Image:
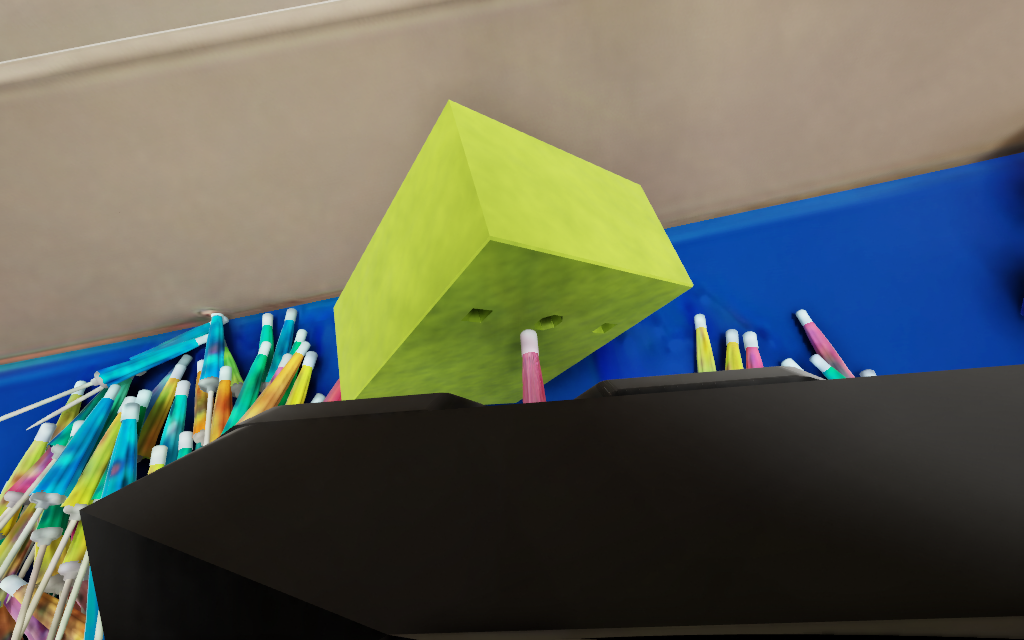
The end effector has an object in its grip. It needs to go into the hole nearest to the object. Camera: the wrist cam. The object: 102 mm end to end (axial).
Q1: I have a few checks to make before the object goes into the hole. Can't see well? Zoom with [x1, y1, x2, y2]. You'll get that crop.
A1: [460, 250, 610, 400]
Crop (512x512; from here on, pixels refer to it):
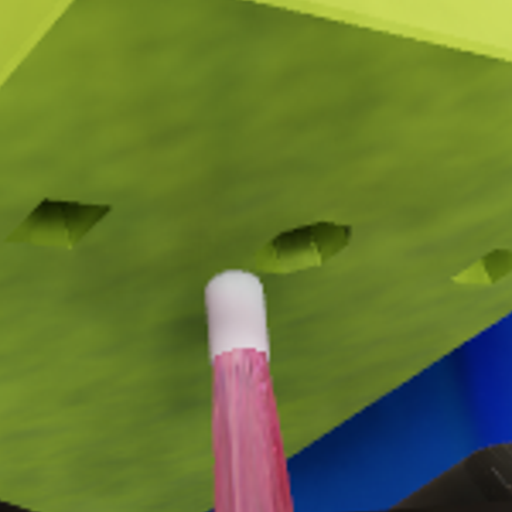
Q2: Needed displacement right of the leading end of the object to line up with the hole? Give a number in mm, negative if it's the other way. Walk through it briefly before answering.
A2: Leading end at (232, 278), hole at (302, 248)
Gap along the axis ≈ 2.7 mm
Pushed straight in, it lands at (224, 251)
Its miss has a component of 74.8 px left
Scale that way ≈ 11.0 px/mm
Offset = 74.8 / 11.0 = 6.8 mm
=> 6.8
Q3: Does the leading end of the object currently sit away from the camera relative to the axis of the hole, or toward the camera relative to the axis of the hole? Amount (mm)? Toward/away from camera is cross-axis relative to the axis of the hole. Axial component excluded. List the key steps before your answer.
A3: Leading end at (232, 278), hole at (302, 248)
Gap along the axis ≈ 2.7 mm
Pushed straight in, it lands at (224, 251)
Its miss has a component of 20.9 px toward the camera
Scale that way ≈ 4.55 px/mm
Offset = 20.9 / 4.55 = 4.6 mm
=> toward, 4.6 mm
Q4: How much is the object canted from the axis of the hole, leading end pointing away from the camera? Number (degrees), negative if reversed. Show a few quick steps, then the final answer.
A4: If it were straight, the object would be seen about 66° from end-on
It's seen about 60° from end-on
Its back end leans 66 - 60 = 6° toward the camera, so its leading end points away from the camera
=> 6
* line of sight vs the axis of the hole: 66 degrees
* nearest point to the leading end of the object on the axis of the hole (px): (311, 274)
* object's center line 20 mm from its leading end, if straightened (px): (298, 488)
